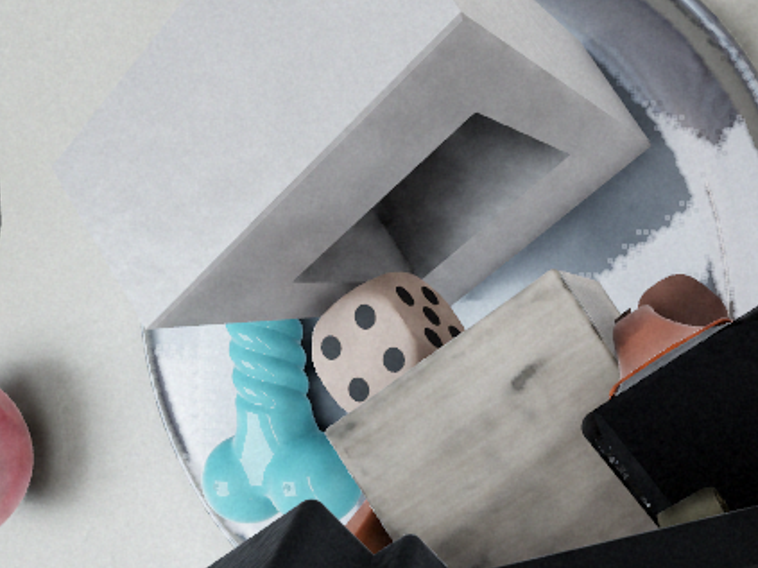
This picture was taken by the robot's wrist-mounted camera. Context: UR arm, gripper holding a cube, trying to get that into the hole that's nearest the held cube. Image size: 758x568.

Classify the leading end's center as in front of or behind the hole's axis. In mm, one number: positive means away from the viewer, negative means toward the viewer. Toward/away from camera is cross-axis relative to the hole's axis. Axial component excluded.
-18.5
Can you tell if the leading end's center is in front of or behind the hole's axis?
in front
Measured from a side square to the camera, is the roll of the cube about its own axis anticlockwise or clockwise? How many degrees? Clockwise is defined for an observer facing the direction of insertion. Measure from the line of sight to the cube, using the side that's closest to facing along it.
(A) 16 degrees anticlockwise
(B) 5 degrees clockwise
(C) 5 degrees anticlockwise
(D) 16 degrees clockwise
A
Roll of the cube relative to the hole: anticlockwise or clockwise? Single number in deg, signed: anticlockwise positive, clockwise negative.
-9
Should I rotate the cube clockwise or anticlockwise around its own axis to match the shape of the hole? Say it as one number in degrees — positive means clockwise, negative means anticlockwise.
-9
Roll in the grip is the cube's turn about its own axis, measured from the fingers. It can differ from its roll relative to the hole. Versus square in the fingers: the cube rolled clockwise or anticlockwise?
clockwise
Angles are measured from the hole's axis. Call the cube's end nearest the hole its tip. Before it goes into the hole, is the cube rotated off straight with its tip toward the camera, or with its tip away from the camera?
It's rotated with its tip toward the camera.
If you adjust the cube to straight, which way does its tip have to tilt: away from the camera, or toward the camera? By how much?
Away from the camera, 3 degrees
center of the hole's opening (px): (441, 213)
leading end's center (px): (475, 346)
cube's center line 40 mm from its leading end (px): (591, 524)
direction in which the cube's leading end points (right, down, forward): [-0.54, -0.84, 0.06]
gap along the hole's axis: 32.3 mm
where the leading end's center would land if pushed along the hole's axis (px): (387, 209)
